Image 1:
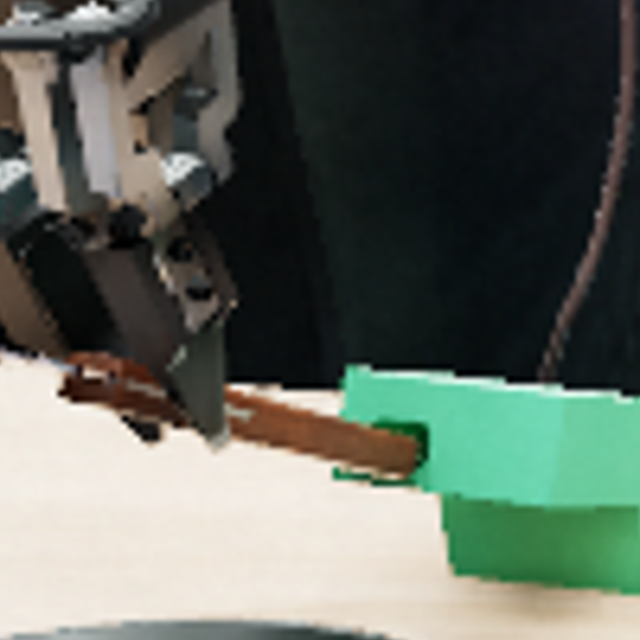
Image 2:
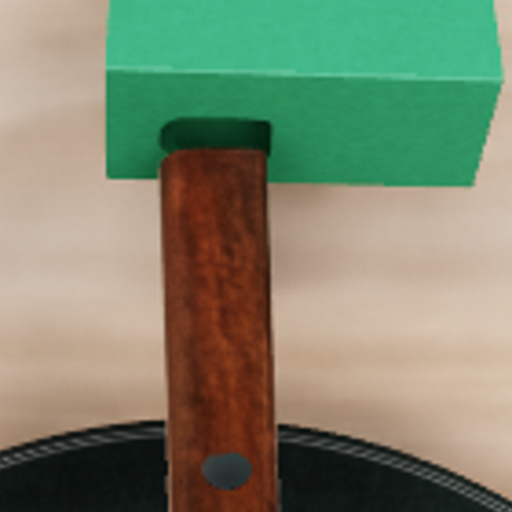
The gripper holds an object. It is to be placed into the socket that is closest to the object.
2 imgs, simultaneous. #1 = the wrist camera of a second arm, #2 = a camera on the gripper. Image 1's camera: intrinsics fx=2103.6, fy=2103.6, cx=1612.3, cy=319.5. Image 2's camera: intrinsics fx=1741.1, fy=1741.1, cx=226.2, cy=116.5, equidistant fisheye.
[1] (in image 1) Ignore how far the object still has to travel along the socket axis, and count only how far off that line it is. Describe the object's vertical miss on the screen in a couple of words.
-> Too far down
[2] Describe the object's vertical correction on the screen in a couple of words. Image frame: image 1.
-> Move it up
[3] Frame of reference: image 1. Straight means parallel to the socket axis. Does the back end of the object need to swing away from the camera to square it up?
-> Yes
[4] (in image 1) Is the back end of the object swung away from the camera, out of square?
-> No
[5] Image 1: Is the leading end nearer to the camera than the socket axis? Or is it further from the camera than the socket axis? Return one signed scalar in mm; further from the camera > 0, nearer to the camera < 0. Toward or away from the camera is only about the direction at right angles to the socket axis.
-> 0.6
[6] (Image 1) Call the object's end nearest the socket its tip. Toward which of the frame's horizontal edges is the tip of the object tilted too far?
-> Toward the bottom edge
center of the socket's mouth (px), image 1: [397, 442]
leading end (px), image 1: [387, 455]
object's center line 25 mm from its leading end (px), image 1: [321, 439]
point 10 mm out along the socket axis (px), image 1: [370, 442]
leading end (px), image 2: [212, 167]
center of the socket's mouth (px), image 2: [215, 140]
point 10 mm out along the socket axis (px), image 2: [215, 192]
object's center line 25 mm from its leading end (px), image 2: [216, 287]
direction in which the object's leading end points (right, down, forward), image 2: [-0.03, -0.70, 0.72]
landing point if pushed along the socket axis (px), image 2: [212, 153]
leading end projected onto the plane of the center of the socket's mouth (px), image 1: [394, 456]
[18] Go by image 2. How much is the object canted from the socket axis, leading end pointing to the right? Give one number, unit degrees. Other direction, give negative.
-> -1.3
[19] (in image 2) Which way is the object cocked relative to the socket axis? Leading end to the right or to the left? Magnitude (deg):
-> 1.3° left
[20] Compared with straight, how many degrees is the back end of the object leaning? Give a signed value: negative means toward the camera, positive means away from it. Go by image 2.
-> -8.8°
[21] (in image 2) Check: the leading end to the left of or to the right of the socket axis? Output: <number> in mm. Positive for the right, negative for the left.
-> -0.4
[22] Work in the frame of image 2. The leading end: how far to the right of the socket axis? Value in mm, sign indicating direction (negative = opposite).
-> -0.4
